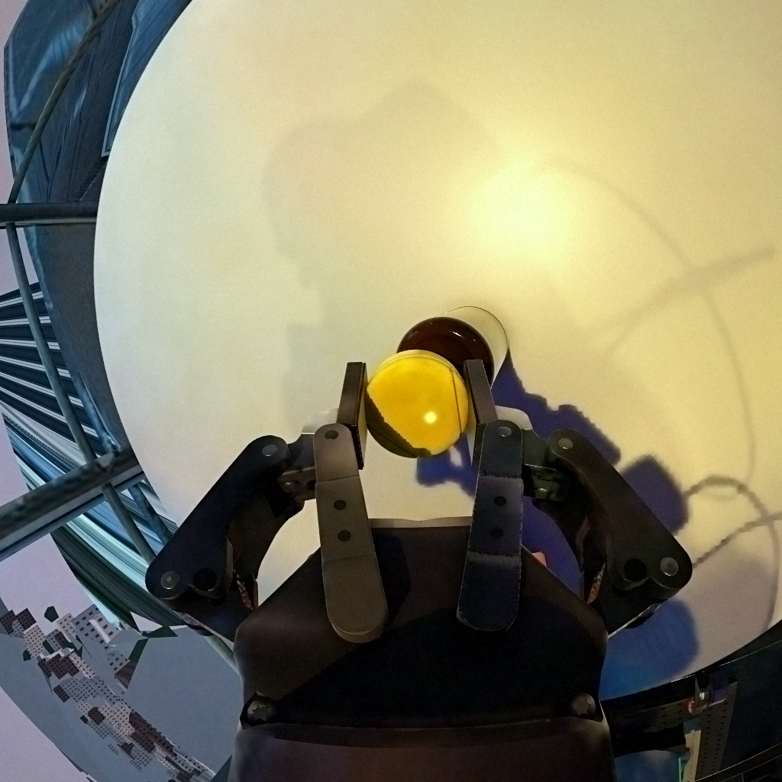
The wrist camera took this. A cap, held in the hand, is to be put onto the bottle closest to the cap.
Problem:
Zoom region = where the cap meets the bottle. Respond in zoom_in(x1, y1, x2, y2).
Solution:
zoom_in(330, 300, 510, 480)
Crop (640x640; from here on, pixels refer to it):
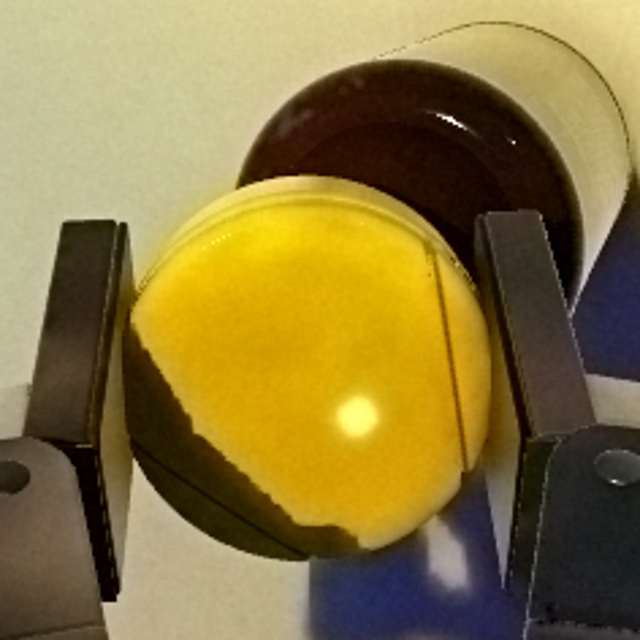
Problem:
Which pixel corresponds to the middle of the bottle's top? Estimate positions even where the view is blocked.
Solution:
(351, 288)
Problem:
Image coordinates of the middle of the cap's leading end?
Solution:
(307, 347)
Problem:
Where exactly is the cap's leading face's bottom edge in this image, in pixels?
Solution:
(303, 507)
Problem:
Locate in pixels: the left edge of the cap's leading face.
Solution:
(133, 343)
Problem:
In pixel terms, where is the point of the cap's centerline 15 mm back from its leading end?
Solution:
(307, 390)
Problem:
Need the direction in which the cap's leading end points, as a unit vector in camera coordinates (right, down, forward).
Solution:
[0.06, -0.28, 0.96]
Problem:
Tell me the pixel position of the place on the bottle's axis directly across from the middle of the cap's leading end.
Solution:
(325, 311)
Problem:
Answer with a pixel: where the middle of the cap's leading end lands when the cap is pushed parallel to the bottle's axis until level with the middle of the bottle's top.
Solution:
(333, 322)
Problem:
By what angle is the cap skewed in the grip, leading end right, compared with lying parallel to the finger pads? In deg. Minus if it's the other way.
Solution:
1.0
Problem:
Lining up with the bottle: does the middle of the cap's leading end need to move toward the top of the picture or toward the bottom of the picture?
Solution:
Up
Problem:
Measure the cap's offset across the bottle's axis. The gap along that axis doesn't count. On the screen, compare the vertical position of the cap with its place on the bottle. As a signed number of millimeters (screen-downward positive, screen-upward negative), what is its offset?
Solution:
+4 mm
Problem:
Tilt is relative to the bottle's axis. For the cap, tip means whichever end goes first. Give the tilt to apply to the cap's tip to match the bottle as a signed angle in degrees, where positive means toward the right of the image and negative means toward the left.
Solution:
+17.5°
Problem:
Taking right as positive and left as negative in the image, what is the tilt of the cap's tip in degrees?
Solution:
-17.5°
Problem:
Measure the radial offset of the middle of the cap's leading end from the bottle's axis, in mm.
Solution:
5 mm
